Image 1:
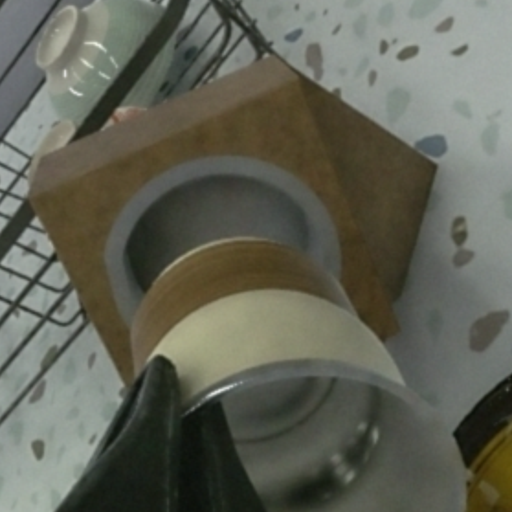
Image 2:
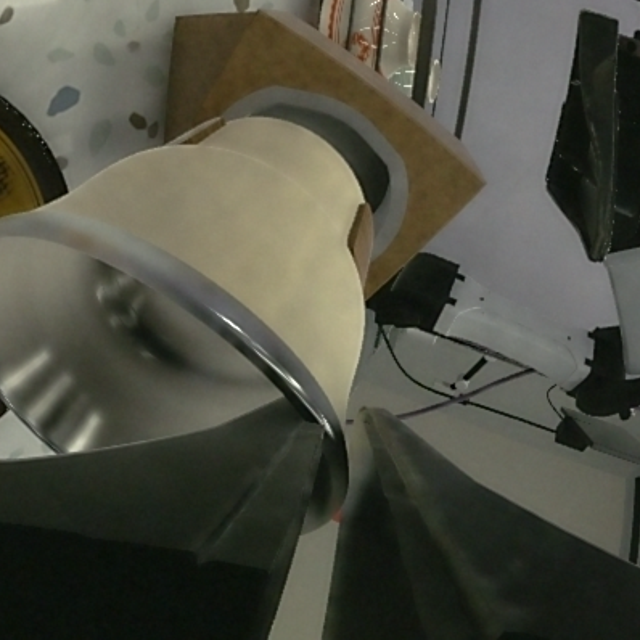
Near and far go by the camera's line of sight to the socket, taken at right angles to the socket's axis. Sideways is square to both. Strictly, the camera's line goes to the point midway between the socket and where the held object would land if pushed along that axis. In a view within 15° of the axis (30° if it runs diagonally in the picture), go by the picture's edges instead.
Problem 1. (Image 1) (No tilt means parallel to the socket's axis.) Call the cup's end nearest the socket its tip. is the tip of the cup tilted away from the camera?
no
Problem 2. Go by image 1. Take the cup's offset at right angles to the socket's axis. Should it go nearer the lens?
Yes
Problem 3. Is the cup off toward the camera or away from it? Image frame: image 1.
away
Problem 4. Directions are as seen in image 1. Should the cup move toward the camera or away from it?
toward
